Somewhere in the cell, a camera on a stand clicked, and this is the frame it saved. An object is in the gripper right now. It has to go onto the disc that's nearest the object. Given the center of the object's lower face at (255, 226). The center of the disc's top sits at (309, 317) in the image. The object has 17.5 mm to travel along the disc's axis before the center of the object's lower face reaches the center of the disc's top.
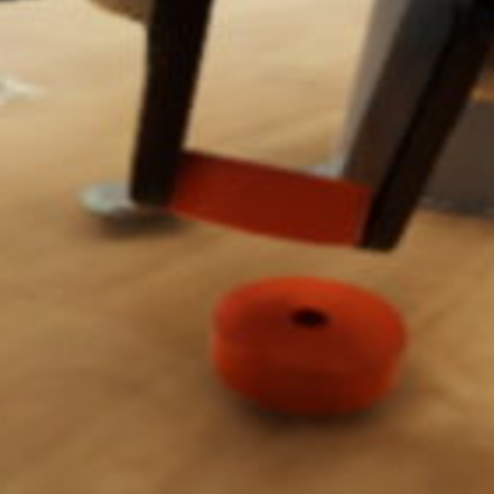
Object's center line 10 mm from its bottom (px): (269, 166)
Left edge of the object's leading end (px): (155, 205)
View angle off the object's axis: 85.9 deg
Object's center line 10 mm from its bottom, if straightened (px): (261, 168)
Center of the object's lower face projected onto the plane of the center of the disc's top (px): (246, 314)
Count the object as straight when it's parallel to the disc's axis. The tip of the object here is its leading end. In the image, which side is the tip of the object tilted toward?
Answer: Left
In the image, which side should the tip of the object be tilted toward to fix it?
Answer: Right
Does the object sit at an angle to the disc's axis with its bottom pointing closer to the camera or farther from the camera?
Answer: Closer
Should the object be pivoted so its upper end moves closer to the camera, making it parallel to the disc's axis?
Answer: Yes
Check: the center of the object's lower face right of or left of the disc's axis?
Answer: Left
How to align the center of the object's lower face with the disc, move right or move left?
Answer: Right
